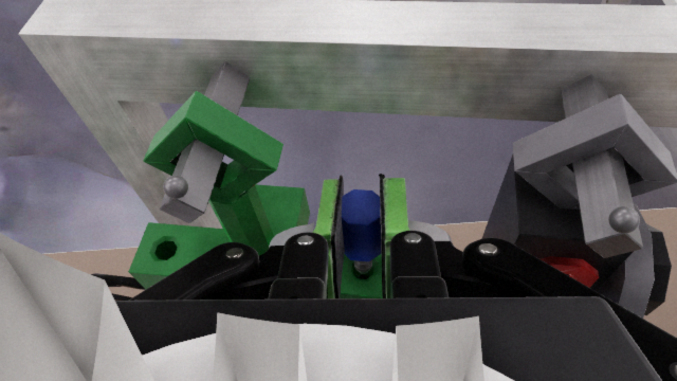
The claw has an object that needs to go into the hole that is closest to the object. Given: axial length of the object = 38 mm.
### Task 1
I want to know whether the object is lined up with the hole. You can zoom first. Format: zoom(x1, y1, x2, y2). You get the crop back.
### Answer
zoom(310, 210, 420, 320)
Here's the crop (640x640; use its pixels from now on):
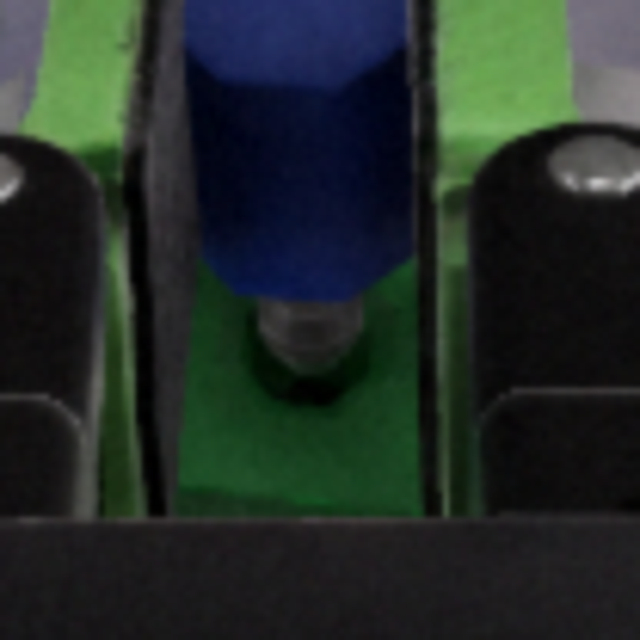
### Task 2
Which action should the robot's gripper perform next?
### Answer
Swing the object's upper end 9° closer to the camera, pivoting on its lower end. Move the object 2.8 mm farther from the camera. Then guide it straight in.
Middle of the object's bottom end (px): (311, 353)
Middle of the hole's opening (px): (306, 334)
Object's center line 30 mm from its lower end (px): (298, 68)
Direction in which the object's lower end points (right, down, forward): [0.06, 0.68, 0.73]
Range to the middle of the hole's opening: 19.8 cm
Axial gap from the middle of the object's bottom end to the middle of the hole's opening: 3.0 mm
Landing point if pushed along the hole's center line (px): (313, 372)
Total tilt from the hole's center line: 9°
